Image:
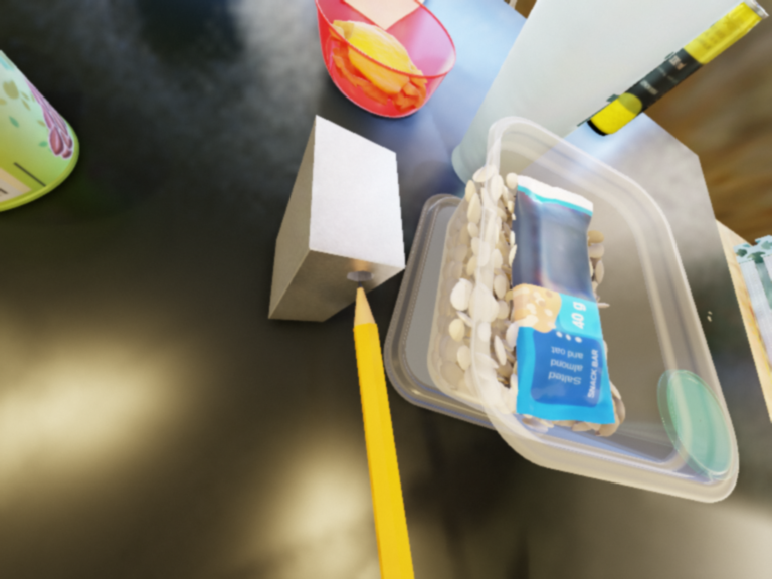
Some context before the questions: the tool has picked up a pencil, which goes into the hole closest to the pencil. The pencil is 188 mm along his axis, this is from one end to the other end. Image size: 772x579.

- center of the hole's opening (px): (360, 276)
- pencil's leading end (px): (359, 281)
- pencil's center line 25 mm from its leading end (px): (368, 354)
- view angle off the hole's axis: 68°
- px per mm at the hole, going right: 3.0
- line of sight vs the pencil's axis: 66°
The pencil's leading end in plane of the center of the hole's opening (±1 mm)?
yes
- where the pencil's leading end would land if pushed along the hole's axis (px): (359, 279)
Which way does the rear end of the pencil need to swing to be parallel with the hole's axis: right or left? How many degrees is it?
6° left
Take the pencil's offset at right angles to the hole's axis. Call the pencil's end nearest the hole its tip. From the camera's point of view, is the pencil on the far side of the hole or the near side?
The far side
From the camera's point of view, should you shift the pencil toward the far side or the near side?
The near side
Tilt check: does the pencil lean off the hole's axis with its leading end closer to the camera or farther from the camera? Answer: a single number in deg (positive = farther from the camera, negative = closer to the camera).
3
